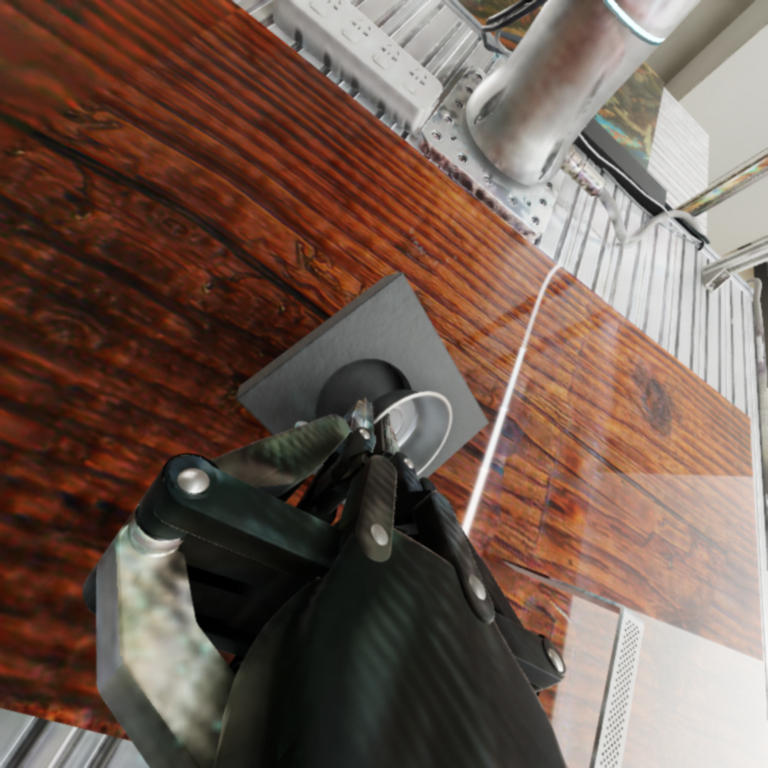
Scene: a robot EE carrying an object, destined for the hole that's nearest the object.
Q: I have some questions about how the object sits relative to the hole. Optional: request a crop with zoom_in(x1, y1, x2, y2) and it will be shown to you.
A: zoom_in(270, 350, 470, 550)
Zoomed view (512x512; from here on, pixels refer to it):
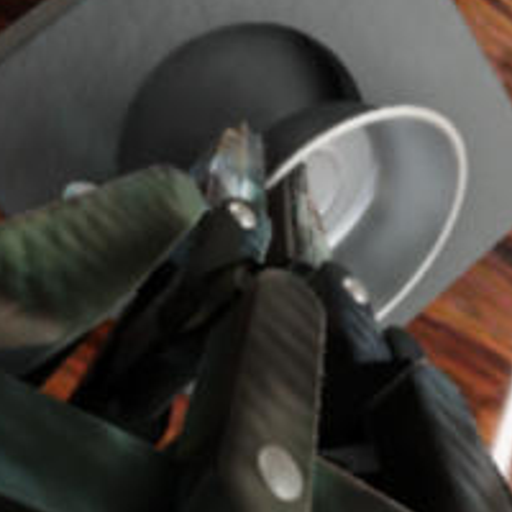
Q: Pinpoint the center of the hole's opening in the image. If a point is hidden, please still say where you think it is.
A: (249, 152)
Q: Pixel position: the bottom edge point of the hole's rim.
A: (250, 271)
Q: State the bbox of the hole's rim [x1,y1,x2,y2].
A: [116, 22, 367, 273]
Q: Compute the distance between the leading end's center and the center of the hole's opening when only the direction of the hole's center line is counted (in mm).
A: 12
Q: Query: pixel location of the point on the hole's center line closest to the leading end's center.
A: (264, 167)
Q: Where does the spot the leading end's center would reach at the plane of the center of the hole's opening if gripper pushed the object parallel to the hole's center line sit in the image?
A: (277, 178)
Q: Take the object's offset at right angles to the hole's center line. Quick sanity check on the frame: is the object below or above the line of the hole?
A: Below
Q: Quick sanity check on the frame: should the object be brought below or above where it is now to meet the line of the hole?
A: Above
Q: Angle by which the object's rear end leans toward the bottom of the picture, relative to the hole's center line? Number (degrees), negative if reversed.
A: +18
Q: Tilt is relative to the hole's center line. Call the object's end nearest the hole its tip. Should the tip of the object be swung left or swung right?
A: It should be swung right.
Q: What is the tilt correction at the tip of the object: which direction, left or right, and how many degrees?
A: Right, 14°
